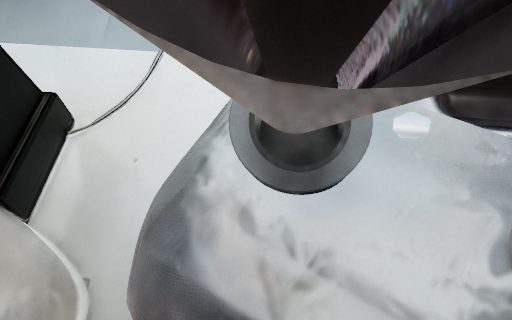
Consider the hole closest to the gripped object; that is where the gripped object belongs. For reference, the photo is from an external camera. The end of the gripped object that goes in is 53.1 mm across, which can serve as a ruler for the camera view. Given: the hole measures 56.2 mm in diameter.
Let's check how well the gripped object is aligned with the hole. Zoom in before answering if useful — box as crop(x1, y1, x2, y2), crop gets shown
crop(200, 0, 460, 260)
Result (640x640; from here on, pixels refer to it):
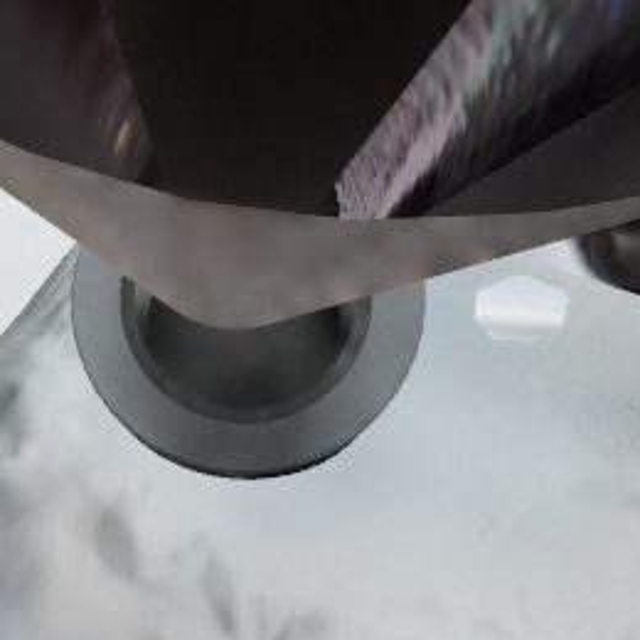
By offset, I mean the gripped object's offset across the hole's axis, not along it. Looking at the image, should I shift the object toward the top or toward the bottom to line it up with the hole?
Shift it toward the bottom of the image.
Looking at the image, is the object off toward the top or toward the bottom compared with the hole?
It's off toward the top of the image.
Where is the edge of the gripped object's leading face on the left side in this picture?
x=128, y=224
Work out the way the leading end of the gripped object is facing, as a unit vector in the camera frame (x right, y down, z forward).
[0.09, -0.07, 0.99]
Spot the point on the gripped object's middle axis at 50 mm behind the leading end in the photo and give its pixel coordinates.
x=242, y=182
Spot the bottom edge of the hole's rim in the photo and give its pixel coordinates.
x=245, y=408
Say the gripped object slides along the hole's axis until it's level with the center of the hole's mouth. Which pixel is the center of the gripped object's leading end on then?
x=236, y=229
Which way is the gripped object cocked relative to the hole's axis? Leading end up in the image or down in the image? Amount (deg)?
up, 9°
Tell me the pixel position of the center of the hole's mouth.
x=243, y=296
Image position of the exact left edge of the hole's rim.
x=132, y=299
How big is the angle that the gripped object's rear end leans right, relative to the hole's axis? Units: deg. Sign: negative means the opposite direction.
1
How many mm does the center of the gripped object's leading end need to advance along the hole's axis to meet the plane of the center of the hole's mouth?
Can't tell exactly when looking along the axis: roughly 0 to 21 mm. A look from the side would help.
